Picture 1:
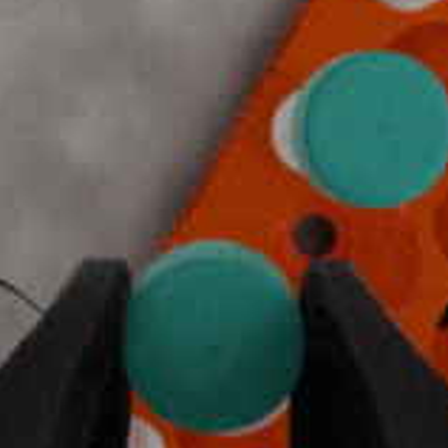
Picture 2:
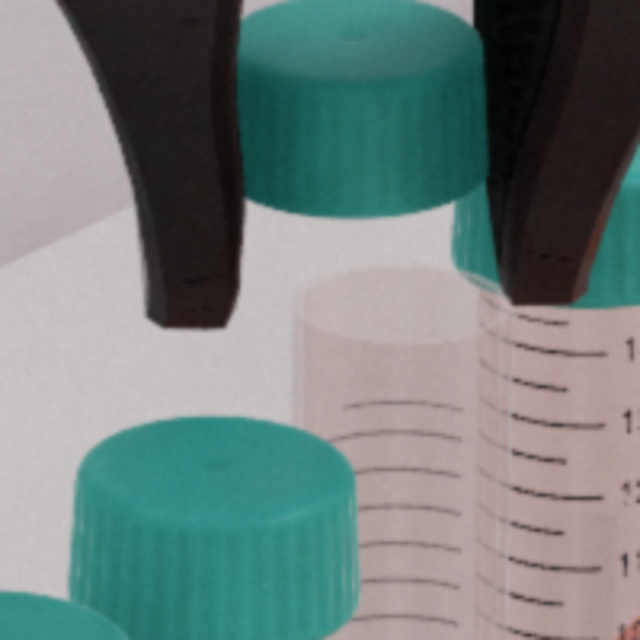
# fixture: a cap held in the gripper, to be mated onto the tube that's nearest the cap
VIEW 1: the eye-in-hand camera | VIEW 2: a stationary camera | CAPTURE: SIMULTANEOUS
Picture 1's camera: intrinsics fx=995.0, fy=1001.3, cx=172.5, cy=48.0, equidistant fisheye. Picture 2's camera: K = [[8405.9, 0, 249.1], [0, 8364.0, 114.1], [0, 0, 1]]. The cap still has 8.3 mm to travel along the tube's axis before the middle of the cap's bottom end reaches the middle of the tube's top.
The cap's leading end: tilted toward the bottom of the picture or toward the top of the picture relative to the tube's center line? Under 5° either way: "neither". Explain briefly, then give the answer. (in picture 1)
Leading end at (212, 327)
10 mm back along its center line: (213, 347)
If it were straight, that would be at (214, 344)
The difference has a component of 3.2 px toward the bottom of the picture
At about 8.87 px/mm, that's 3.2 / 8.87 = 0.4 mm
Its rear end leans asin(0.4 / 10) = 2° that way, so its leading end points toward the top of the picture
Final answer: neither
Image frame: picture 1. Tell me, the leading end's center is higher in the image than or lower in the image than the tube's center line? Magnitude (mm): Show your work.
Leading end at (212, 327), tube at (233, 374)
Gap along the axis ≈ 8.3 mm
Pushed straight on, it lands at (210, 314)
Its miss has a component of 59.4 px toward the top of the picture
Scale that way ≈ 7.59 px/mm
Offset = 59.4 / 7.59 = 7.8 mm
Final answer: 7.8 mm higher
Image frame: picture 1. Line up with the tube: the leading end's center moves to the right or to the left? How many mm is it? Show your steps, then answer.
Leading end at (212, 327), tube at (233, 374)
Gap along the axis ≈ 8.3 mm
Pushed straight on, it lands at (210, 314)
Its miss has a component of 23.3 px to the left
Scale that way ≈ 7.81 px/mm
Offset = 23.3 / 7.81 = 3.0 mm
Final answer: 3.0 mm right
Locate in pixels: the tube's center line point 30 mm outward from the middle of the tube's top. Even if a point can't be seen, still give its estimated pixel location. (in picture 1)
(248, 444)
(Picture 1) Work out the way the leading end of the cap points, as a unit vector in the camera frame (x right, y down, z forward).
[0.02, 0.05, 1.00]
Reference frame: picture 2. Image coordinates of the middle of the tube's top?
(402, 302)
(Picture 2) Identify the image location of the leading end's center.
(352, 166)
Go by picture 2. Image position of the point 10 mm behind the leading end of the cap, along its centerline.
(352, 45)
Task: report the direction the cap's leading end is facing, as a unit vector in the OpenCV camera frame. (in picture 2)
[0.00, 0.92, 0.38]
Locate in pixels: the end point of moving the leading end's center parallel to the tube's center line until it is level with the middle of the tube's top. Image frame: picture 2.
(350, 266)
